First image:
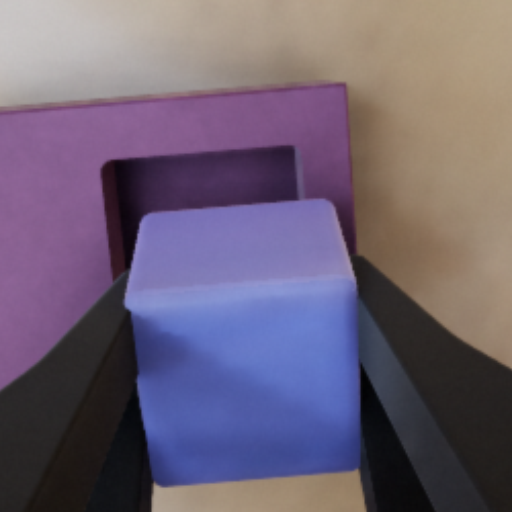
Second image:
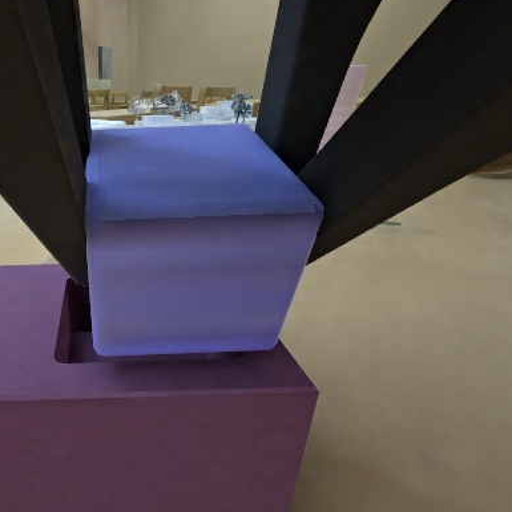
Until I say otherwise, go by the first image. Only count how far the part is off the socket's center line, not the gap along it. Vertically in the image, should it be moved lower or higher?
Higher
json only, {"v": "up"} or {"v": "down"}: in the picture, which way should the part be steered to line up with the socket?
{"v": "up"}
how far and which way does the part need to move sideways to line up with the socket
5.5 mm left
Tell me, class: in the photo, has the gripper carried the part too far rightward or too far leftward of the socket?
It has carried it too far rightward.
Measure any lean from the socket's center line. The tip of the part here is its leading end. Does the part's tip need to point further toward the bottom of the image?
Yes
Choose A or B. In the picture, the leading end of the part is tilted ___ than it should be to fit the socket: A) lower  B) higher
B
